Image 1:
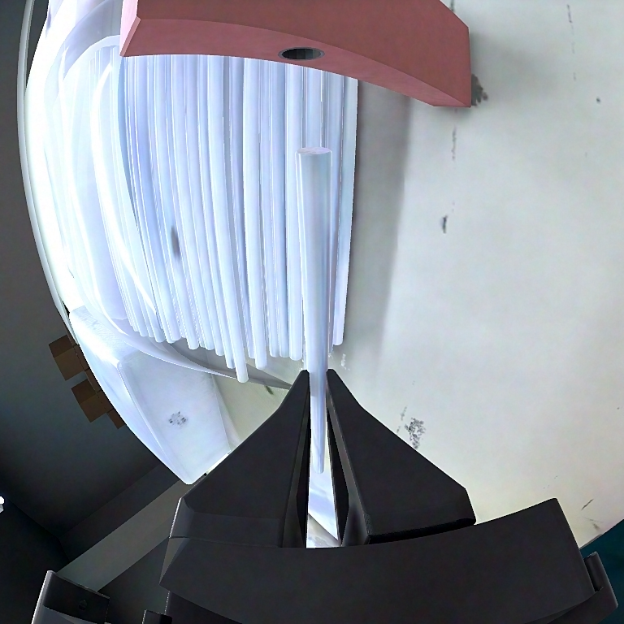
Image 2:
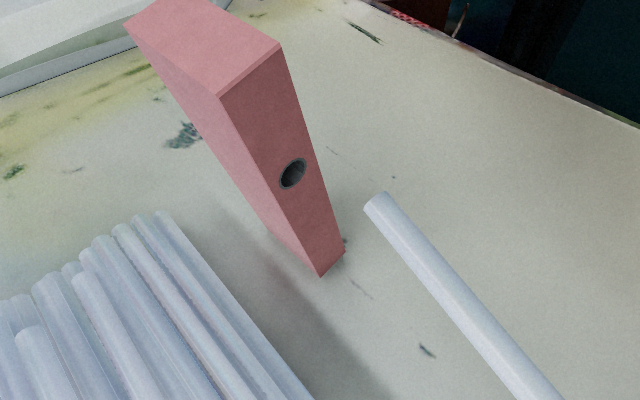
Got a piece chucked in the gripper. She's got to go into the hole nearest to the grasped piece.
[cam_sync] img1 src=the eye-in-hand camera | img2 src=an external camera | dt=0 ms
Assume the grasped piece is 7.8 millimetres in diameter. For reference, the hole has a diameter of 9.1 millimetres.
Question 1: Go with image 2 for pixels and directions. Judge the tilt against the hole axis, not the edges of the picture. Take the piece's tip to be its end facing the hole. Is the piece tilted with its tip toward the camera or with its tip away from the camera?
It's tilted 6° with its tip toward the camera.

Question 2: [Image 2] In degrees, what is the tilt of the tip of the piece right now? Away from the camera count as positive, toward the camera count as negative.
-6°

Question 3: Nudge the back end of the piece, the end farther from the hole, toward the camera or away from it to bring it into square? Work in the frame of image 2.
Toward the camera

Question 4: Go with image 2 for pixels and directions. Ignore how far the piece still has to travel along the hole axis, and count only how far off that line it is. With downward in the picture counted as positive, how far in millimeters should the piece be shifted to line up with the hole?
+8 mm

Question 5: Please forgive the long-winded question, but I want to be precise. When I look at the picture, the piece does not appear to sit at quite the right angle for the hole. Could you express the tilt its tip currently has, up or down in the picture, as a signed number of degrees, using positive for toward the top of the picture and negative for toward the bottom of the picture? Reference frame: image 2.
+13°

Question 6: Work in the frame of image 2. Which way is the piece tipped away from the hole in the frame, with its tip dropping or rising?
rising

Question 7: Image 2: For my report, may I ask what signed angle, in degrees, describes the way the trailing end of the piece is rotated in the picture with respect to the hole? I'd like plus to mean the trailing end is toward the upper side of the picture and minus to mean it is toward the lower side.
-13°
